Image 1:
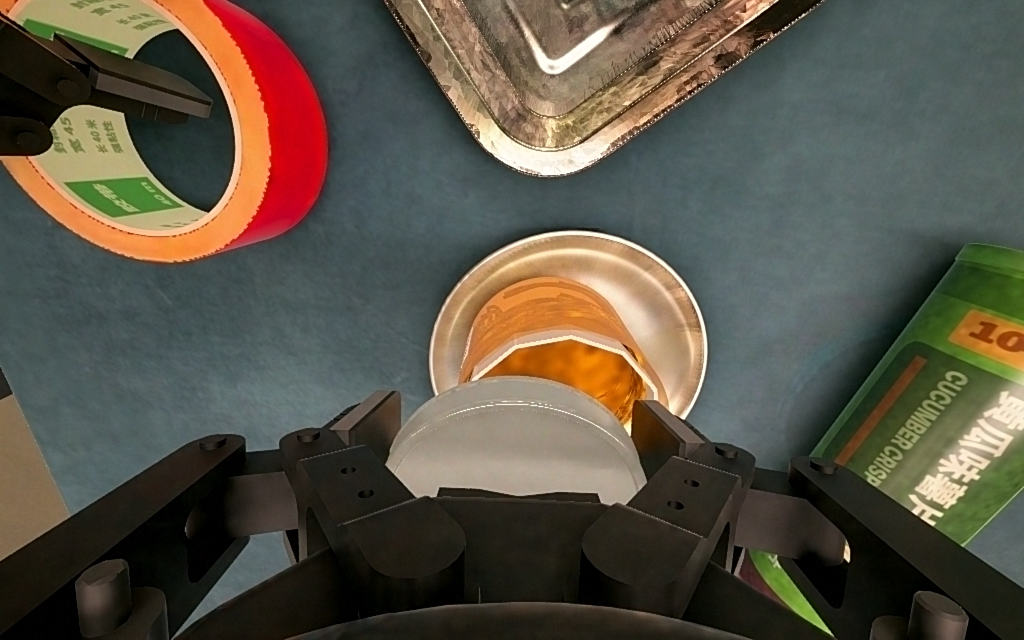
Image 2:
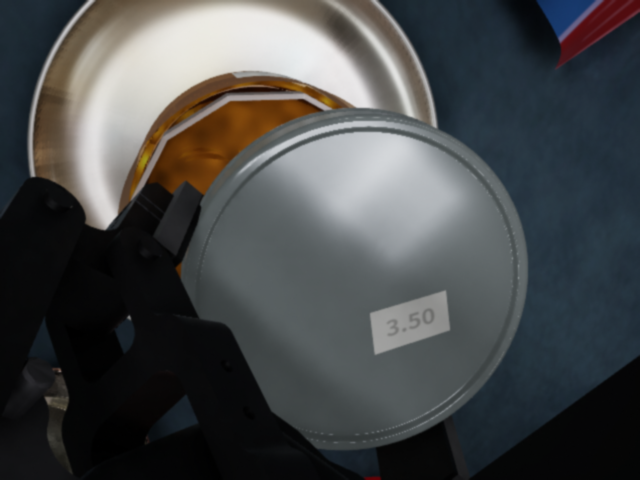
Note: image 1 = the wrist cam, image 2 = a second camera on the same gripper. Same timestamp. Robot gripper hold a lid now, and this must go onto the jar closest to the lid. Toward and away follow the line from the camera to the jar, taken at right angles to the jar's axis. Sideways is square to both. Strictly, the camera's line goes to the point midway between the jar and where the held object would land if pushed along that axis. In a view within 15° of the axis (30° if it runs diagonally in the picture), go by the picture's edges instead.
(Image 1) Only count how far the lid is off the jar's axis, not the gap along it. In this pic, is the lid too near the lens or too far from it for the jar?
Too far
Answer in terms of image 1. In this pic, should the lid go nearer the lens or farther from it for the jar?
Nearer
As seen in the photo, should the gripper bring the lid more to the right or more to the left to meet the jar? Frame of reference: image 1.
It should bring it more to the right.
